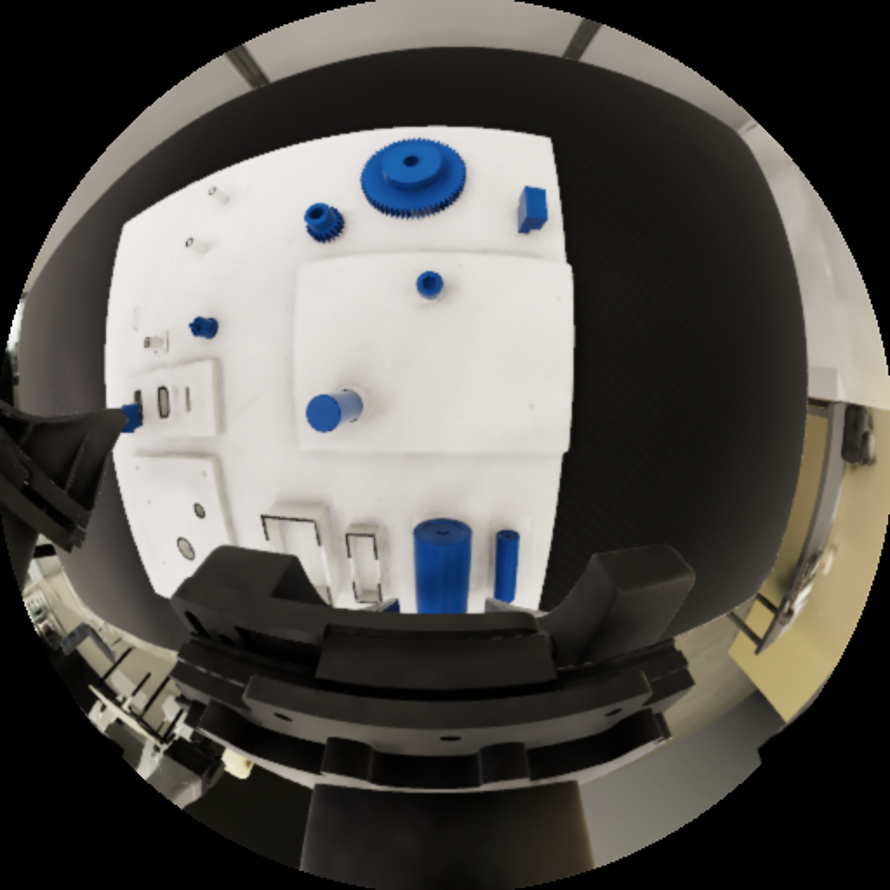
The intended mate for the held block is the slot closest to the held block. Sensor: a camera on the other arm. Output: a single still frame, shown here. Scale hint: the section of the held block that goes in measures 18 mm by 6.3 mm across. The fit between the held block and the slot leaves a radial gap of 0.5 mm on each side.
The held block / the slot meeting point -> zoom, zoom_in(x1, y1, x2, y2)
zoom_in(60, 330, 240, 510)
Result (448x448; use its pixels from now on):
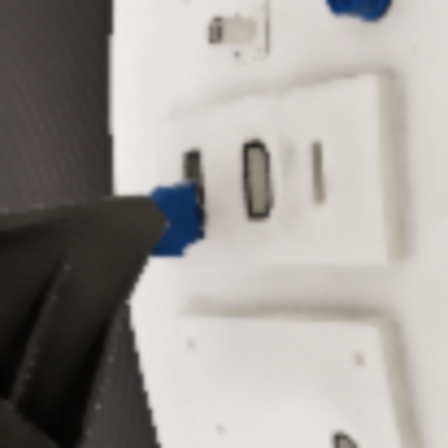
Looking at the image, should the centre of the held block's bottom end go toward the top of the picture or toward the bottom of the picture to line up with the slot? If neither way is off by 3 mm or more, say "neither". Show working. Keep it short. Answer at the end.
Leading end at [195, 208], slot at [193, 188]
Gap along the axis ≈ 7.5 mm
Pushed straight in, it lands at [212, 205]
Its miss has a component of 19.9 px toward the bottom of the picture
Scale that way ≈ 3.22 px/mm
Offset = 19.9 / 3.22 = 6.2 mm
So: up
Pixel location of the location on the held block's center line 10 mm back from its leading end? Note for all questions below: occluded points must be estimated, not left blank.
[172, 219]
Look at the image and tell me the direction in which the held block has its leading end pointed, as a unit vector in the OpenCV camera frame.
[0.00, -0.39, 0.92]
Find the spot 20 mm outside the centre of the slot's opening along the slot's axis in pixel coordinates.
[147, 196]
